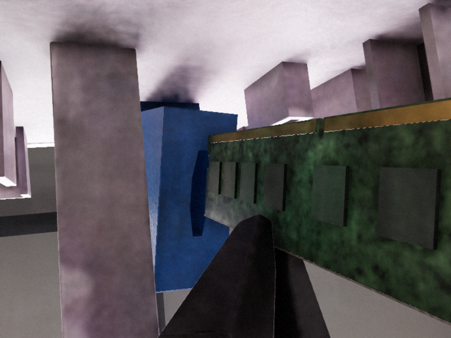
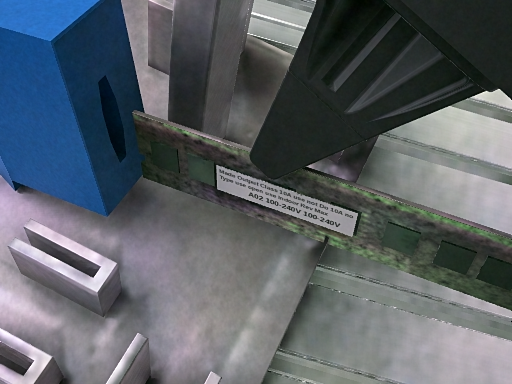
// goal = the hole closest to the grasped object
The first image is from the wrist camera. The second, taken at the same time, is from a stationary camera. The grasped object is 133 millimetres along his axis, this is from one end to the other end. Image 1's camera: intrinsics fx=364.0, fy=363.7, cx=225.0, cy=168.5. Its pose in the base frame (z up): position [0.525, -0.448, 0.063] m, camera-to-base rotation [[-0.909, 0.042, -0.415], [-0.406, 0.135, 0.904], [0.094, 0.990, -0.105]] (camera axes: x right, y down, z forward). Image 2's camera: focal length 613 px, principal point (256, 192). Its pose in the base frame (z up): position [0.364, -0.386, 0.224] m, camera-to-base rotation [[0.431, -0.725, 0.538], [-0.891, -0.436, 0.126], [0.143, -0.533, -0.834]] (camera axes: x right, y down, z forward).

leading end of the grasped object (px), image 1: (207, 175)
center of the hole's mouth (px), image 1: (199, 193)
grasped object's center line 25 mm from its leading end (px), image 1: (233, 179)
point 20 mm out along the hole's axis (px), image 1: (219, 202)
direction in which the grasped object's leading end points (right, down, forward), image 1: [-0.39, -0.03, 0.92]
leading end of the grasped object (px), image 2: (139, 145)
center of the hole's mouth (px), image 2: (113, 121)
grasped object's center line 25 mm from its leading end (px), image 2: (203, 167)
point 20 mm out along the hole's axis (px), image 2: (163, 137)
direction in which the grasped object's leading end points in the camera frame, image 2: [-0.92, -0.32, 0.24]
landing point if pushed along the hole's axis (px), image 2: (119, 138)
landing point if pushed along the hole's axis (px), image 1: (200, 173)
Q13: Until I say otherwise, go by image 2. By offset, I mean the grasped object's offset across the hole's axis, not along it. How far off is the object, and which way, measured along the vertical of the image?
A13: 5.1 mm toward the bottom
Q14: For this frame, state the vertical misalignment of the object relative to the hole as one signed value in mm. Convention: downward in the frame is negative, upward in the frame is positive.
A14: -5.1 mm
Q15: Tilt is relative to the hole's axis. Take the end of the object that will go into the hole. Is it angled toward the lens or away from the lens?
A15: Toward the lens
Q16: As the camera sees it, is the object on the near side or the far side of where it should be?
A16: the far side
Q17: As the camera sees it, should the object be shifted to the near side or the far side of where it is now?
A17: the near side
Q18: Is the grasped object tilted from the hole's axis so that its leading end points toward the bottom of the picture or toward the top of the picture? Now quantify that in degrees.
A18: 1° up
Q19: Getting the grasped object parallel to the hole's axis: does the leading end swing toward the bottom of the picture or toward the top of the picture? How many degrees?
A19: 1° down
